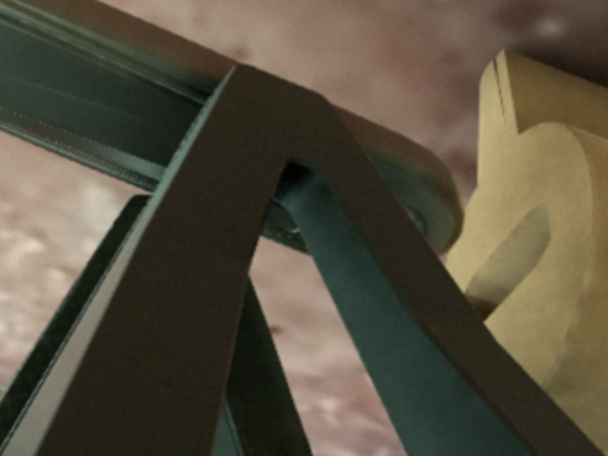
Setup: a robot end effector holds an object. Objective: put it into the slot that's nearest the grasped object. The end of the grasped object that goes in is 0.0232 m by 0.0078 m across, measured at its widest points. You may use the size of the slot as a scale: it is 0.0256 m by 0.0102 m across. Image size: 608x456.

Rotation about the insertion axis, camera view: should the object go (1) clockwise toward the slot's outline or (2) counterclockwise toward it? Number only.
1

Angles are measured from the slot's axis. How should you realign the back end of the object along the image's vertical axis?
Tilt it down

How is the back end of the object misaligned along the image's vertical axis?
Tilted up

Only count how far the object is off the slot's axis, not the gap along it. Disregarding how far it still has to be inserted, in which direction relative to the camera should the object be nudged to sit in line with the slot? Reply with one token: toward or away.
away

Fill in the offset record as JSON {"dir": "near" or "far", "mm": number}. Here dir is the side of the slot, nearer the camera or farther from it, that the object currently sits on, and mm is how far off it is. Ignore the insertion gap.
{"dir": "near", "mm": 2.4}

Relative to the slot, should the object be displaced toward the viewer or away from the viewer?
Away from the viewer

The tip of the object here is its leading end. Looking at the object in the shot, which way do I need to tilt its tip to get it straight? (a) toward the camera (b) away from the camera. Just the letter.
a

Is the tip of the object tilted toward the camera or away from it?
away

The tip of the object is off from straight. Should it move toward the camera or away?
toward

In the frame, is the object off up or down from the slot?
up

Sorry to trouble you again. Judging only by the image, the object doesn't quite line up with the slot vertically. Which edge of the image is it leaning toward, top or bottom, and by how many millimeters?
Top, 1.8 mm
